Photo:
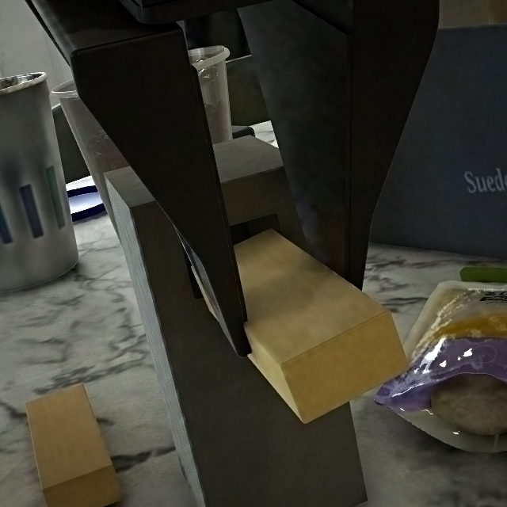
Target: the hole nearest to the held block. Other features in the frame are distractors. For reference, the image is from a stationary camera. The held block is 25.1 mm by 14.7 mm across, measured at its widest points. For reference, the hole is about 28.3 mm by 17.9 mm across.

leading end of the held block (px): x=240, y=269
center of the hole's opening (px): x=235, y=256
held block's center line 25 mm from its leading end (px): x=269, y=295
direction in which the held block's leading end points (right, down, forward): [-0.30, -0.25, 0.92]
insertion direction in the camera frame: [-0.29, -0.26, 0.92]
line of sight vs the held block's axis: 23 degrees
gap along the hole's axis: 3 mm
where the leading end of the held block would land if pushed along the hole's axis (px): x=237, y=266
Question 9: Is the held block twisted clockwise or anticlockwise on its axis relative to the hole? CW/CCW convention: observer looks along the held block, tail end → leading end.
anticlockwise
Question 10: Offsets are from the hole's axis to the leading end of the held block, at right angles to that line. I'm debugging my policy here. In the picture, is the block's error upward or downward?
Downward
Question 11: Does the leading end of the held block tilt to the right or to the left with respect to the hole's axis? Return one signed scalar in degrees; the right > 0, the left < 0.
-1
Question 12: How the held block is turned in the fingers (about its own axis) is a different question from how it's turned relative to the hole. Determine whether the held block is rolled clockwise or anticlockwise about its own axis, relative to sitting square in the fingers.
anticlockwise
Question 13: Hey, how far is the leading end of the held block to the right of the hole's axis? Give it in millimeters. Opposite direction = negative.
0
